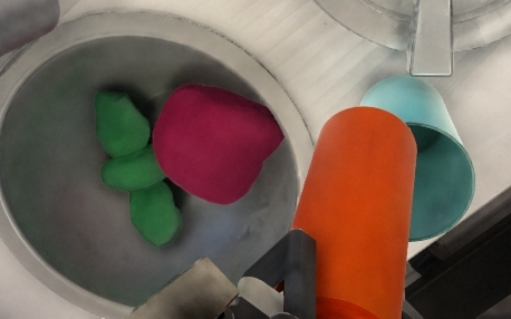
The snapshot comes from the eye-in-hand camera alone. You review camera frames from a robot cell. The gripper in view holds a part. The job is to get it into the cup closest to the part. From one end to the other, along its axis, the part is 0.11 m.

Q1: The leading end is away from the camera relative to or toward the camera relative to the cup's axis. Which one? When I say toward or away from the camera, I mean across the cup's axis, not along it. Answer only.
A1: Toward
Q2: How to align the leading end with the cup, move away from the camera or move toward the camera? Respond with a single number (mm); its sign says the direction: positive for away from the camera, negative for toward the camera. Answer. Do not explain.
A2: +18.2
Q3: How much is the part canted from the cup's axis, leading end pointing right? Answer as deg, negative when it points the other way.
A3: +7.0
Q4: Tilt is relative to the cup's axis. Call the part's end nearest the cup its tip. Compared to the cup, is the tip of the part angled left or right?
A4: Right.
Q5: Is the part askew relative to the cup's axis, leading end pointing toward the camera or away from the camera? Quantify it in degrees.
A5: Toward, 13.2 degrees
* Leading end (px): (367, 145)
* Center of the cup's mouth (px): (408, 184)
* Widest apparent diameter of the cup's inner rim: 126 px
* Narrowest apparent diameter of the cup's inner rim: 113 px
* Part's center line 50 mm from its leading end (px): (346, 251)
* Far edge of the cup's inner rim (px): (410, 239)
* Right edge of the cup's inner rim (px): (472, 182)
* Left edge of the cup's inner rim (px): (345, 186)
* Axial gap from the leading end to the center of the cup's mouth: 6.0 mm
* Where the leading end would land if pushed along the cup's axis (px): (367, 138)
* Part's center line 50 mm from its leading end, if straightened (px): (365, 218)
